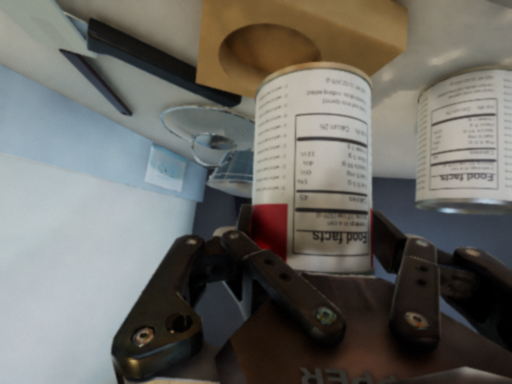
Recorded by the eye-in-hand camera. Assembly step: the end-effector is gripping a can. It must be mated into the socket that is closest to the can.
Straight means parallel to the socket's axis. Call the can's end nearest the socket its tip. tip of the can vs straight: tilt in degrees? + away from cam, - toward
-1.9°

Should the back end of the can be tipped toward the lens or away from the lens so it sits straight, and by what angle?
Toward the lens, 1.9°

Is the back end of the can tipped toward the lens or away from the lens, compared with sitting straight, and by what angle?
Away from the lens, 1.9°

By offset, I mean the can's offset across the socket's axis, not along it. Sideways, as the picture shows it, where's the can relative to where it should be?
Too far right

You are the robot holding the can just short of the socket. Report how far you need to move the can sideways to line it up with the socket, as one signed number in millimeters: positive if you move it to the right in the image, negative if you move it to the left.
-31.6 mm

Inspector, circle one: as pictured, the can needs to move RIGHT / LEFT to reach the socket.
Left

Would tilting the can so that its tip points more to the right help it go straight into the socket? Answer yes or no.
yes

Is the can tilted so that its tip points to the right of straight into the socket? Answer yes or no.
no

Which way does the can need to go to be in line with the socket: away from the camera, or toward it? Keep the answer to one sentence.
It needs to go away from the camera.

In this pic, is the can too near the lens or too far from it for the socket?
Too near

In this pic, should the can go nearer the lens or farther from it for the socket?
Farther
